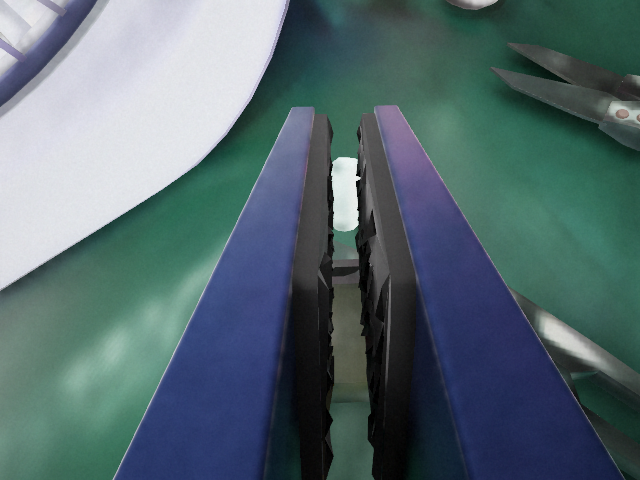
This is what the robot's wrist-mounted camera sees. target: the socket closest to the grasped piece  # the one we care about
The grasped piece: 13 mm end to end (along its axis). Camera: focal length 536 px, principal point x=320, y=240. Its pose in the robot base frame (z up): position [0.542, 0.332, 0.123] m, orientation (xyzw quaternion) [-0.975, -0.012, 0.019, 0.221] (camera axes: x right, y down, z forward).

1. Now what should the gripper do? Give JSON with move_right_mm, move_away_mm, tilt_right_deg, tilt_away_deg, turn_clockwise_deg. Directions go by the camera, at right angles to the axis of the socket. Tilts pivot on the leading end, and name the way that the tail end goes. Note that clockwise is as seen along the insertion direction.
{"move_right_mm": -0.2, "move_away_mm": -1.8, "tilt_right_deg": 0, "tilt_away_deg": 1, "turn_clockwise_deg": 0}

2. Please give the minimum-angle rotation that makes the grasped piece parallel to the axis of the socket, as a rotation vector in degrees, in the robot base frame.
[-1, 0, 0]

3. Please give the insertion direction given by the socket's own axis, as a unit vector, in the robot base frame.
[0.02, -0.61, -0.79]

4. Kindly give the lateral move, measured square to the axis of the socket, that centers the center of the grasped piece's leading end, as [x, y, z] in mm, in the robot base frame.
[-0.2, -1.4, 1.1]
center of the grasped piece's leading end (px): x=346, y=229
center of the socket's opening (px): x=345, y=271
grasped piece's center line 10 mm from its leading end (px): x=346, y=176
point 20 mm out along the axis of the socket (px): x=345, y=164
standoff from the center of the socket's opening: 7.5 mm
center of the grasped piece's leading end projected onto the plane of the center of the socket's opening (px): x=346, y=266
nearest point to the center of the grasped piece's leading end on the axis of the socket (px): x=345, y=233
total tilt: 0.9°
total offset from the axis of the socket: 1.8 mm
